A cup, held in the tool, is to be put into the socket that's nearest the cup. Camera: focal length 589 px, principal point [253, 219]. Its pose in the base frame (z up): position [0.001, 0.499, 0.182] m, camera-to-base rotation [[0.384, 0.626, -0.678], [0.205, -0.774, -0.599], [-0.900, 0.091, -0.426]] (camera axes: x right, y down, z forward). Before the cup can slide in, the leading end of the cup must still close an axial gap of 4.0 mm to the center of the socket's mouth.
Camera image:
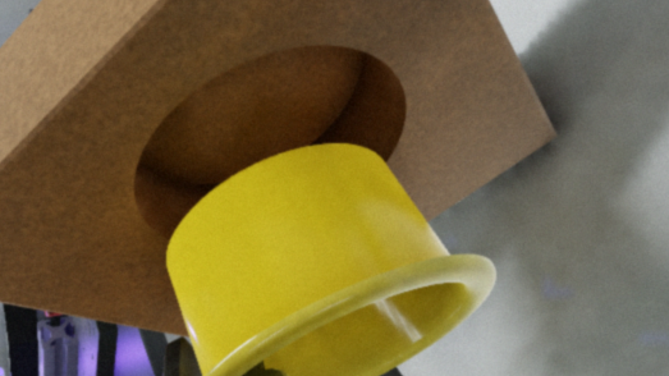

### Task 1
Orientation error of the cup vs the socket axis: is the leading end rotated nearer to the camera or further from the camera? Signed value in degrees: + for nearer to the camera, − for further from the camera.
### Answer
4

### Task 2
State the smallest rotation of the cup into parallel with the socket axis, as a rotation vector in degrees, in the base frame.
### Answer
[-1, -4, 2]

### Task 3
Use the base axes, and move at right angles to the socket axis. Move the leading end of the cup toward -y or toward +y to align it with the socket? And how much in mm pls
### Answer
19 mm +y

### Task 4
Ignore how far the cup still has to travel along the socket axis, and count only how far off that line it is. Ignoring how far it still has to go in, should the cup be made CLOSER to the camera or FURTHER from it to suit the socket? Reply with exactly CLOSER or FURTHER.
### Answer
CLOSER

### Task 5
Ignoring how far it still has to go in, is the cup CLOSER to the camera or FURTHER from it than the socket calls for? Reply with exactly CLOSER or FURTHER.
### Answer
FURTHER

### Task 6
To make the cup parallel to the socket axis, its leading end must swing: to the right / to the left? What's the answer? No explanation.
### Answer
right

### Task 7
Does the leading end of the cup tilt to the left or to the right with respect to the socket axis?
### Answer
left

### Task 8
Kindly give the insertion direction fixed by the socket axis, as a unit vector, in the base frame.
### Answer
[-0.98, 0.21, 0.00]

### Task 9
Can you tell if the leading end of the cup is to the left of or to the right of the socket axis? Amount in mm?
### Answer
6 mm left

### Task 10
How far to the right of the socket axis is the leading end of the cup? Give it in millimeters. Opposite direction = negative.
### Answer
-6
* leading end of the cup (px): [277, 219]
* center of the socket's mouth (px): [275, 164]
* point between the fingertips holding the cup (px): [214, 349]
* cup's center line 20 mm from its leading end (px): [305, 276]
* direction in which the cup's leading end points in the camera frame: [-0.38, -0.79, 0.48]
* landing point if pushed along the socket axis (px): [272, 209]
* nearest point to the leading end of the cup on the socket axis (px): [280, 175]
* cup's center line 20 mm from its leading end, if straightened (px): [302, 275]
